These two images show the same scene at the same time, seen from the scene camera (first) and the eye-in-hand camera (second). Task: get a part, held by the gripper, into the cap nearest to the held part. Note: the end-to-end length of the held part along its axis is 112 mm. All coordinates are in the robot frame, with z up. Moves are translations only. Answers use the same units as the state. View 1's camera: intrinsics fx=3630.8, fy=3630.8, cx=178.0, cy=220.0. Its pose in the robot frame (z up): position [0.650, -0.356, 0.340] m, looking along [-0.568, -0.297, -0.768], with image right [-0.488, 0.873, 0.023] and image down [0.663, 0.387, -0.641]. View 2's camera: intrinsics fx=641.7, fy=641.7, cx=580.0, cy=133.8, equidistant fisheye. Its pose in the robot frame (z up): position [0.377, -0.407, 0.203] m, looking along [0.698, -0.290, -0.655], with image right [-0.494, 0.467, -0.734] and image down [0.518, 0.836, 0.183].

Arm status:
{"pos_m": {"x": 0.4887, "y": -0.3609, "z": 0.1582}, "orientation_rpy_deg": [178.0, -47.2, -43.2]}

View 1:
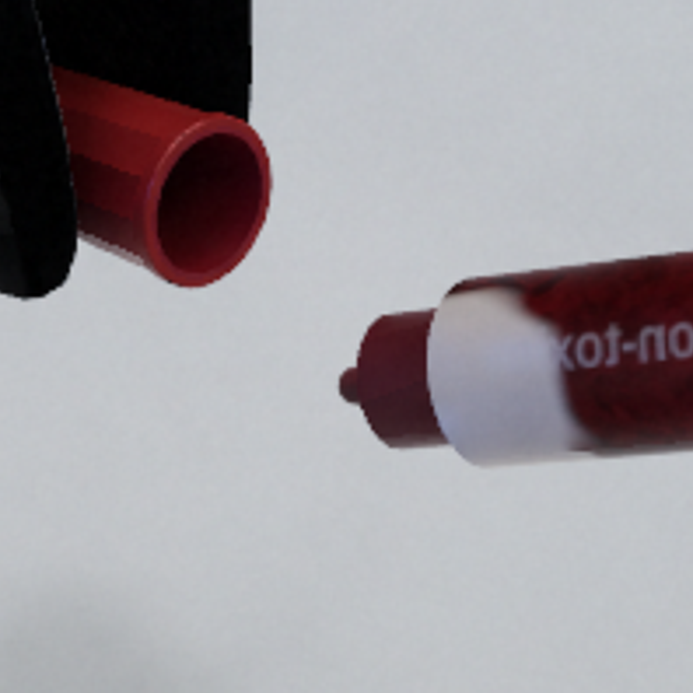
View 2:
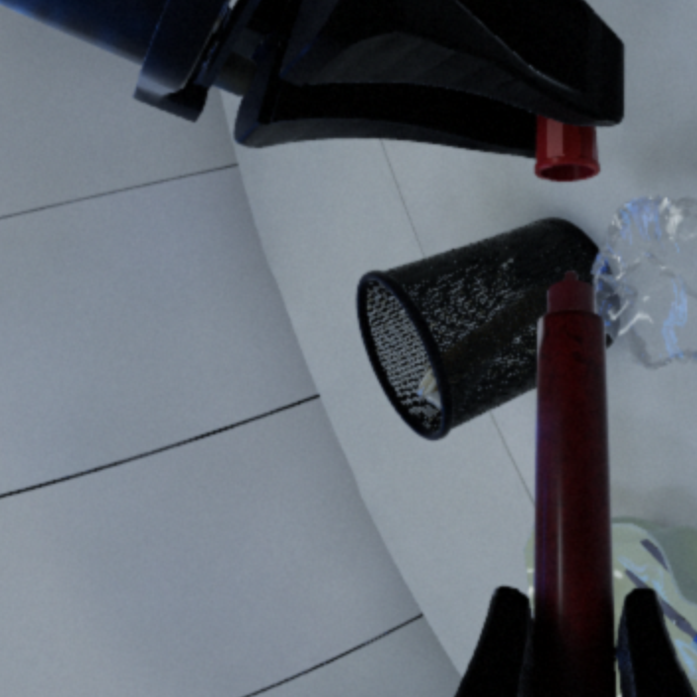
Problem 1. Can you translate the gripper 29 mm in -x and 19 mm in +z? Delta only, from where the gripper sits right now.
{"x": -0.0290, "y": 0.0000, "z": 0.0190}
